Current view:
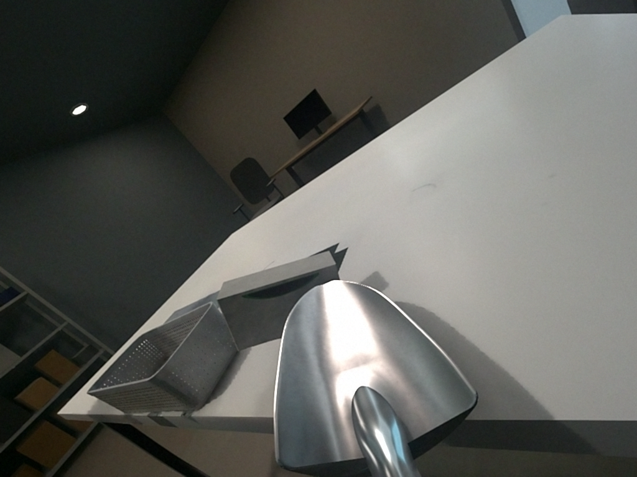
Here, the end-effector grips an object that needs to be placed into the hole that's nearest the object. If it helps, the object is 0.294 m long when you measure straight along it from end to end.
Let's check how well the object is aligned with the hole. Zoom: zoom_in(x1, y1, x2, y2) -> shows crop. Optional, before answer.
zoom_in(130, 127, 480, 477)
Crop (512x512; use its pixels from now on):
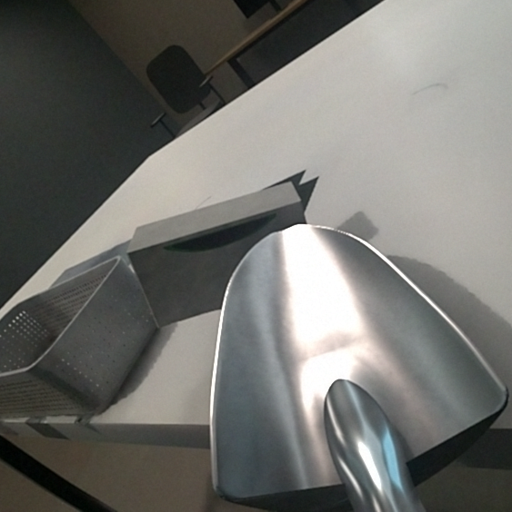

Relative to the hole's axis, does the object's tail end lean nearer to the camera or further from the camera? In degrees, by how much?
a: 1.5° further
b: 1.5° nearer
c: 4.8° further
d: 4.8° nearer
a

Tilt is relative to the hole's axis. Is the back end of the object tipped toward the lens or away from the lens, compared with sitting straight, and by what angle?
Away from the lens, 1.5°

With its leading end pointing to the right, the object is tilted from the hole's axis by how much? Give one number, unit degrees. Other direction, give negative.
-0.6

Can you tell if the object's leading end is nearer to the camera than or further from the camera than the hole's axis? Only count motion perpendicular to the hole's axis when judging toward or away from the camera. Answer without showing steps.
Nearer

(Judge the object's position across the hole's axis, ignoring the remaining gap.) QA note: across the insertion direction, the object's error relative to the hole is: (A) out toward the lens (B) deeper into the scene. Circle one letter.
A

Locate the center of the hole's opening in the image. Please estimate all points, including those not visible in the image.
[222, 237]

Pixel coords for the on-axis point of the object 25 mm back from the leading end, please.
[293, 253]

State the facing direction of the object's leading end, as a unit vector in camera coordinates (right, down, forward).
[-0.15, -0.30, 0.94]

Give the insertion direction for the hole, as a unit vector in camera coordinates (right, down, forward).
[-0.13, -0.28, 0.95]

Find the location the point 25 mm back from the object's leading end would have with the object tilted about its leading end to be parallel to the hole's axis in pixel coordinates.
[292, 252]

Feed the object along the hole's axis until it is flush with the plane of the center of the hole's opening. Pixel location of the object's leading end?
[280, 219]
